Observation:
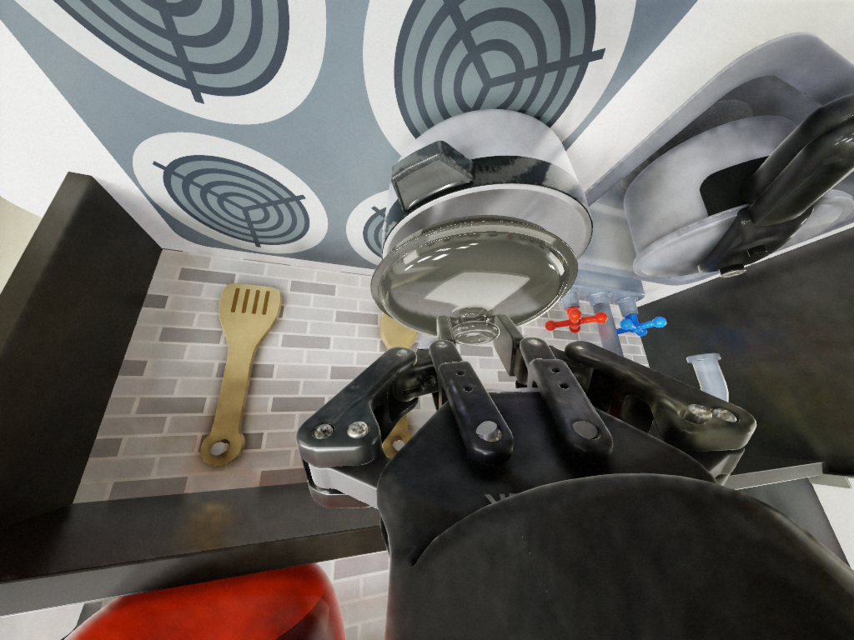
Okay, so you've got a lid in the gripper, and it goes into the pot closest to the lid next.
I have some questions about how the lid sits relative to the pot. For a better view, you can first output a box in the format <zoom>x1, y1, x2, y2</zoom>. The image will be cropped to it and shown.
<zoom>300, 110, 670, 480</zoom>
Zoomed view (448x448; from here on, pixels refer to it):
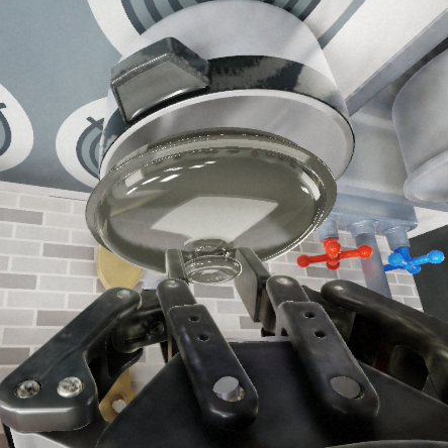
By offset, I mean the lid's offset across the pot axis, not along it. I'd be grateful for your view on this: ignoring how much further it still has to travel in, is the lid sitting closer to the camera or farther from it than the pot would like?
farther
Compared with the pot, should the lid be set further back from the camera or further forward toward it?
Further forward
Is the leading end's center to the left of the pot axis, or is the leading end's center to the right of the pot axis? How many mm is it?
Left, 9.0 mm
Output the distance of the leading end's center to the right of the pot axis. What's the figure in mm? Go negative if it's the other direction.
-9.0
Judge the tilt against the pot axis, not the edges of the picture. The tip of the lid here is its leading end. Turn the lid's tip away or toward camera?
toward
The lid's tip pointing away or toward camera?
away
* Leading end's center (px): [203, 207]
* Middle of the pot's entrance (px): [219, 184]
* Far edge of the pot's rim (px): [221, 228]
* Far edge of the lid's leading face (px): [210, 251]
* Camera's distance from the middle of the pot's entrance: 18.2 cm
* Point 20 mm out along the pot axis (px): [222, 218]
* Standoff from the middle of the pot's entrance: 10.0 mm
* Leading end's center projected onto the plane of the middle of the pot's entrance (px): [202, 190]
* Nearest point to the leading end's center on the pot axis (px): [220, 201]
